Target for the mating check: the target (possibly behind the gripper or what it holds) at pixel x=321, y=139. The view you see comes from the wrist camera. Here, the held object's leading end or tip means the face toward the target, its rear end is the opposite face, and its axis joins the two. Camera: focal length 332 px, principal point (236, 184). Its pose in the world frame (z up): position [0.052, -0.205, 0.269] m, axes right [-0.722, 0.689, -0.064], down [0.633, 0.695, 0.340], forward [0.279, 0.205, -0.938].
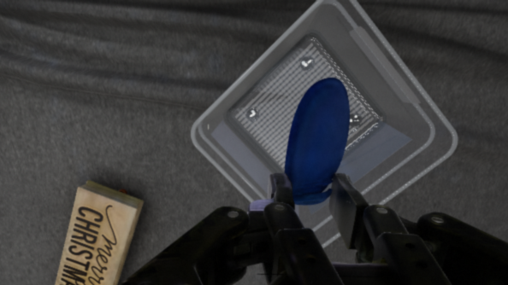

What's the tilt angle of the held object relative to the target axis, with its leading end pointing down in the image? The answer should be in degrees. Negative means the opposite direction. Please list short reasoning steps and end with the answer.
Leading end at (316, 146)
10 mm back along its center line: (321, 153)
If it were straight, that would be at (319, 151)
The difference has a component of 2.2 px down in the image
At about 2.09 px/mm, that's 2.2 / 2.09 = 1.1 mm
Its rear end leans asin(1.1 / 10) = 6° that way, so its leading end points up in the image
So: -6
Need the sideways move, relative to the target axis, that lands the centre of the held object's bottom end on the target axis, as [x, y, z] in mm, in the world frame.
[-3.9, 0.5, 0.0]
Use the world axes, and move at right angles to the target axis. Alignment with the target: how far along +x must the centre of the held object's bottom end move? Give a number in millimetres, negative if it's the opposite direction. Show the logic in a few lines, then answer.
Move right ≈ 3.2 mm, along [-0.72, 0.69, 0.00]
Move down in the image ≈ -2.3 mm, along [0.69, 0.72, 0.00]
x: 3.2 × -0.72 + -2.3 × 0.69 = -3.9 mm
So: -3.9
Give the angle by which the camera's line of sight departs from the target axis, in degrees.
16
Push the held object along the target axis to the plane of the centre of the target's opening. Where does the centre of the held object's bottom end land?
(314, 143)
